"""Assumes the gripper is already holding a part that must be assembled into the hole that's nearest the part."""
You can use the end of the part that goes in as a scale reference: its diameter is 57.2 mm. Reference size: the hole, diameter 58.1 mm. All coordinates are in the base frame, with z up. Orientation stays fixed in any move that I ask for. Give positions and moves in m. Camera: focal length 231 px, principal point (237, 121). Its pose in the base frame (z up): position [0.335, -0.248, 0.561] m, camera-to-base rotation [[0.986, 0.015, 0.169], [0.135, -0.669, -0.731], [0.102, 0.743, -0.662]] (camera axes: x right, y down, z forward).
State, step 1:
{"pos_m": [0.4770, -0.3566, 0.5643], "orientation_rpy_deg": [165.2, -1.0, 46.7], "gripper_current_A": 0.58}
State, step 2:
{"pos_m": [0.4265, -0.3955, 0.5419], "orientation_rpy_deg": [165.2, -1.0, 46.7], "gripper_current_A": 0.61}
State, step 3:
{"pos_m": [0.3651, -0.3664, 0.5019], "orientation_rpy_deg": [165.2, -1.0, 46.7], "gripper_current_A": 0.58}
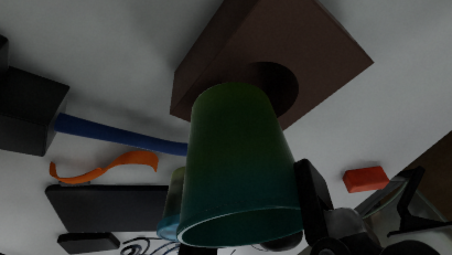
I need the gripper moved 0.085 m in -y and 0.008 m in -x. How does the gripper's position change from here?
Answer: [-0.0080, -0.0850, 0.0000]
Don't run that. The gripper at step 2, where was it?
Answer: [0.4265, -0.3955, 0.5419]
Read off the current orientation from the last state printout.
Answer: [165.2, -1.0, 46.7]
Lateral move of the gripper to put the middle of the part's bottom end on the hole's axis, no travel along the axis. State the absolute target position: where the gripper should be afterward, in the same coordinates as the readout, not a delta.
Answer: [0.3842, -0.3628, 0.5019]
